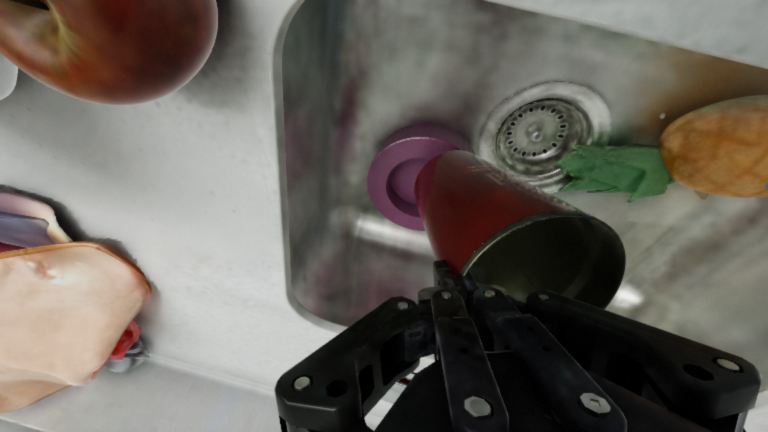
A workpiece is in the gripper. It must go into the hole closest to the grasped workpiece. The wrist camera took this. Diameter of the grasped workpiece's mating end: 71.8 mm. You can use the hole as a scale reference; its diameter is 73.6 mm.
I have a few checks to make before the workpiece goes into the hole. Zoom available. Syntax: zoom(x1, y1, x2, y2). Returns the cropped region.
zoom(290, 60, 600, 370)
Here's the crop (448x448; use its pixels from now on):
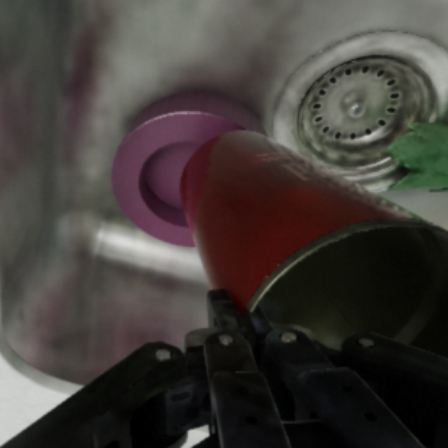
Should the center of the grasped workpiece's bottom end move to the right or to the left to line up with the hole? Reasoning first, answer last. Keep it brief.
Leading end at [232, 183], hole at [190, 187]
Gap along the axis ≈ 21.5 mm
Pushed straight in, it lands at [233, 165]
Its miss has a component of 40.9 px to the right
Scale that way ≈ 1.48 px/mm
Offset = 40.9 / 1.48 = 27.6 mm
Answer: left
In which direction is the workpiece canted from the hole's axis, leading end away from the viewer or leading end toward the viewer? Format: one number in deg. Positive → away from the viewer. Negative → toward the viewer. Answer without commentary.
13
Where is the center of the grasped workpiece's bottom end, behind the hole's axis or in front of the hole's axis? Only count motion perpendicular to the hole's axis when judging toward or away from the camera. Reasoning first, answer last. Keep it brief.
Leading end at [232, 183], hole at [190, 187]
Gap along the axis ≈ 21.5 mm
Pushed straight in, it lands at [233, 165]
Its miss has a component of 25.4 px toward the viewer
Scale that way ≈ 1.23 px/mm
Offset = 25.4 / 1.23 = 20.7 mm
Answer: in front
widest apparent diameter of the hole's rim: 105 px
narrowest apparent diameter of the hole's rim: 86 px
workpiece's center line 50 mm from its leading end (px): [262, 219]
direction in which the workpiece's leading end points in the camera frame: [-0.12, -0.45, 0.88]
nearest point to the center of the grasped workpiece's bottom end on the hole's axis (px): [187, 205]
